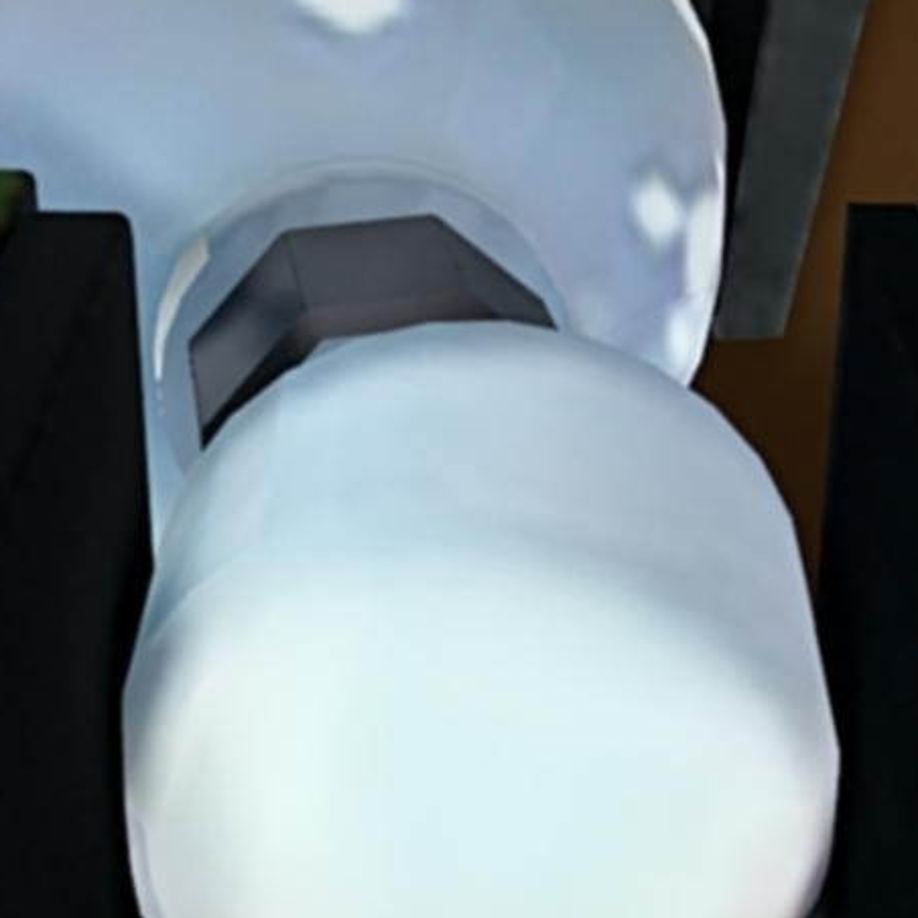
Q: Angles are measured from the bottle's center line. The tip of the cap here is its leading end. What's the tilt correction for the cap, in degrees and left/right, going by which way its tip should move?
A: 11° left
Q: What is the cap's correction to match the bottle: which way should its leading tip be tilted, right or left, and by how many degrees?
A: Left, 11 degrees
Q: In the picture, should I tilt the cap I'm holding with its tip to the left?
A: Yes
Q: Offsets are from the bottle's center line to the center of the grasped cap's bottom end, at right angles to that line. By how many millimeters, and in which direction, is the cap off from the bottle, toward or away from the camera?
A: 4.6 mm toward the camera
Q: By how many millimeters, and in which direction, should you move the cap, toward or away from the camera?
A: 4.6 mm away from the camera
